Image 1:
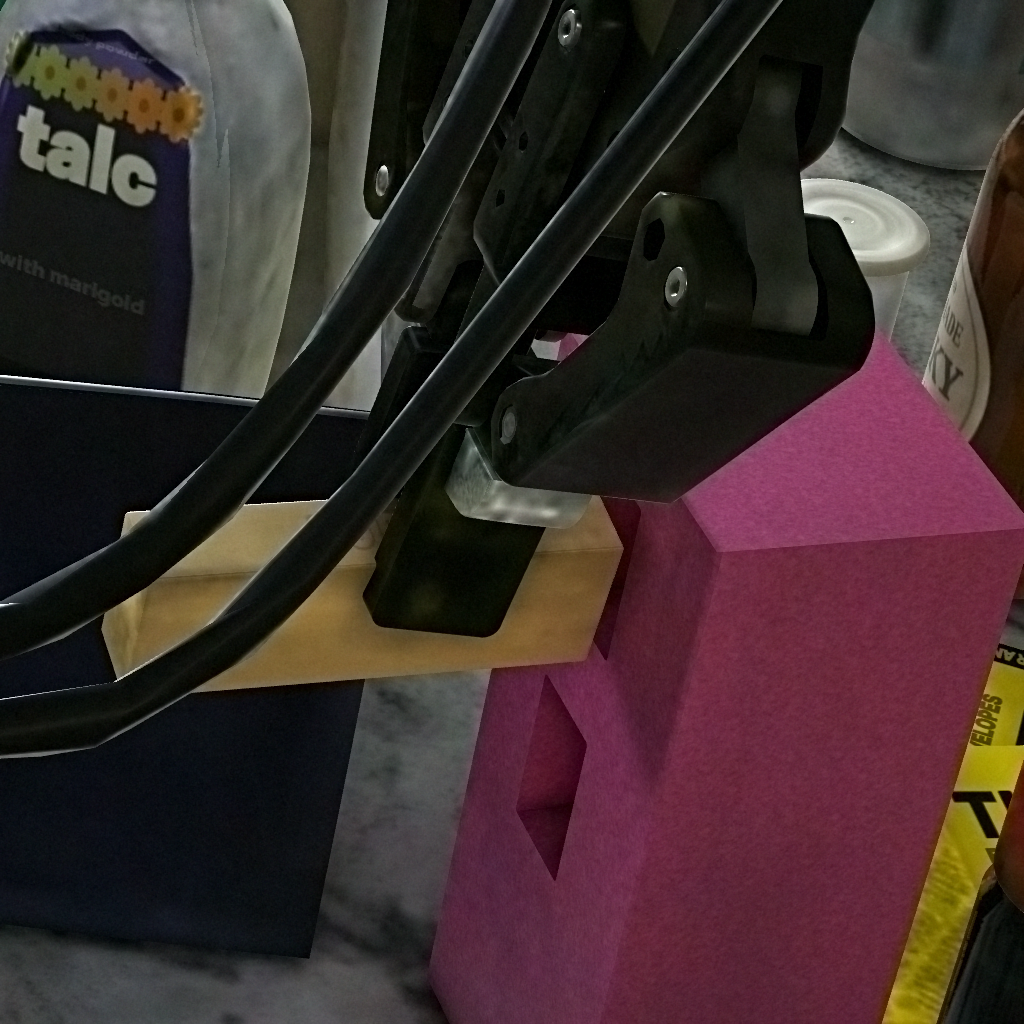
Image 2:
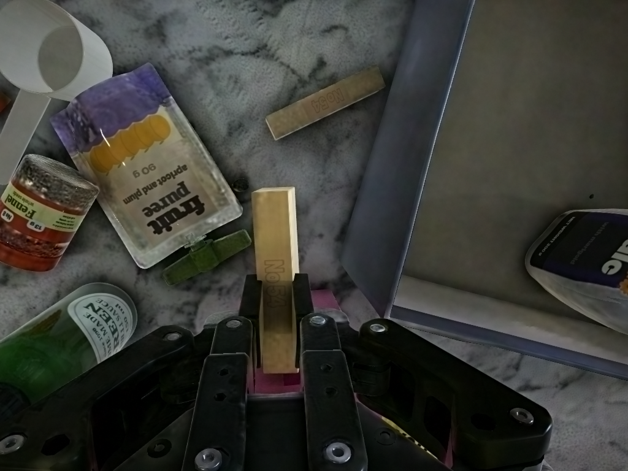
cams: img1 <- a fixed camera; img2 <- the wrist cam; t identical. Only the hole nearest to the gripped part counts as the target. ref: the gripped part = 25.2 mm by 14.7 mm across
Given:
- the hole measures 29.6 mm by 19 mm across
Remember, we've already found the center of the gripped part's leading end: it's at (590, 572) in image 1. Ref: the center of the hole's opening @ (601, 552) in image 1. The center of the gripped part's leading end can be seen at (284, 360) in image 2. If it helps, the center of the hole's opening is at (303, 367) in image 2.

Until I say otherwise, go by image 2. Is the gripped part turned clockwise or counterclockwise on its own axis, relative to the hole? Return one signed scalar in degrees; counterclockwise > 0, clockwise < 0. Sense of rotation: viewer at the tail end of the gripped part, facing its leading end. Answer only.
-9

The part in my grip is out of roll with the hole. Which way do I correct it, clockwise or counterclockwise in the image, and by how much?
Counterclockwise, by 9°.

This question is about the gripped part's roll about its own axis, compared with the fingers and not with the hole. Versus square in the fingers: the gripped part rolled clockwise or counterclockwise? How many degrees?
clockwise, 8 degrees

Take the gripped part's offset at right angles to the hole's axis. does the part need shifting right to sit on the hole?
yes

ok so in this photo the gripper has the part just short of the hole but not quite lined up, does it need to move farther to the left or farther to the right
farther to the right

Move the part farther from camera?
Yes

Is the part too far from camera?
No

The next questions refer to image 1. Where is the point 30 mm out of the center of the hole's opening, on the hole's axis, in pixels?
(425, 565)

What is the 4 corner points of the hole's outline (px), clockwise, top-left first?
(596, 441), (641, 510), (606, 662), (563, 591)

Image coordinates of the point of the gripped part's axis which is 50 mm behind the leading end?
(286, 594)

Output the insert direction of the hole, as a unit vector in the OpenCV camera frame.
[0.92, -0.07, 0.38]

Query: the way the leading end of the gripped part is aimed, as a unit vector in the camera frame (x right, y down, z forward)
[0.93, -0.06, 0.37]

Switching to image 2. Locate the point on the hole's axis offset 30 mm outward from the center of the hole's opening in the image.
(298, 303)

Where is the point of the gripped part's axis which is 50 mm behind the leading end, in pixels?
(277, 249)

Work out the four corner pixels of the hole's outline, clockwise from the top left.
(280, 355), (320, 351), (328, 381), (283, 386)

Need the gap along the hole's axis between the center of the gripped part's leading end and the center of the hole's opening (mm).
5.6 mm

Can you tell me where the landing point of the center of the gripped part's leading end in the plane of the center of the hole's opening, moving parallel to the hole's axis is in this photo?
(285, 371)

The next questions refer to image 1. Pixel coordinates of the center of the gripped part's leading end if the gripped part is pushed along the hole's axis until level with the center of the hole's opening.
(623, 570)

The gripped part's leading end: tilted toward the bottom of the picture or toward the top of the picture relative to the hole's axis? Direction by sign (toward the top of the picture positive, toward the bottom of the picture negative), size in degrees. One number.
0
